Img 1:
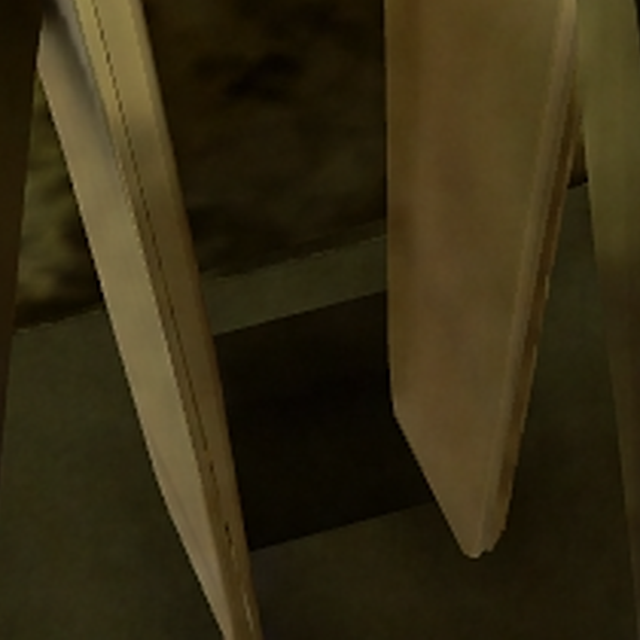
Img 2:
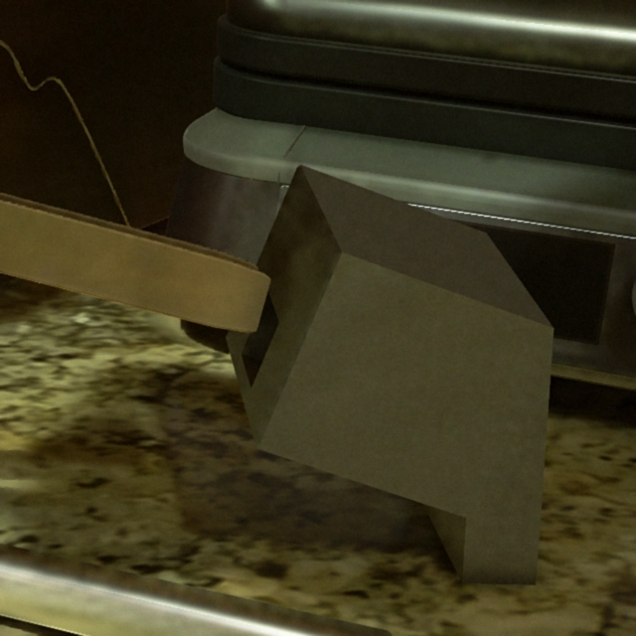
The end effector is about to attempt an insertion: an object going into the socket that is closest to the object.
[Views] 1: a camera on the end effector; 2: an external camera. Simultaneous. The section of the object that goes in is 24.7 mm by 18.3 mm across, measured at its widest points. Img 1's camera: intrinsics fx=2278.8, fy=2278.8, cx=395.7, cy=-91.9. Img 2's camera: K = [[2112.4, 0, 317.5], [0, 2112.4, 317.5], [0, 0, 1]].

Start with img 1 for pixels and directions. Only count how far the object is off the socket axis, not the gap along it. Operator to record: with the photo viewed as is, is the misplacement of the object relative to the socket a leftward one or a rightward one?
Rightward
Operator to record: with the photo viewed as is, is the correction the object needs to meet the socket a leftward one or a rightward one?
Leftward
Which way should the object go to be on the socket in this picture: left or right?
left
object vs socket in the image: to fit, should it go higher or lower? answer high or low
high
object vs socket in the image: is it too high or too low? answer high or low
low
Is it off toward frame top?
No
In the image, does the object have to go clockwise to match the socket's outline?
Yes.
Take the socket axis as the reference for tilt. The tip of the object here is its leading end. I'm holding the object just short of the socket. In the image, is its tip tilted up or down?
Down
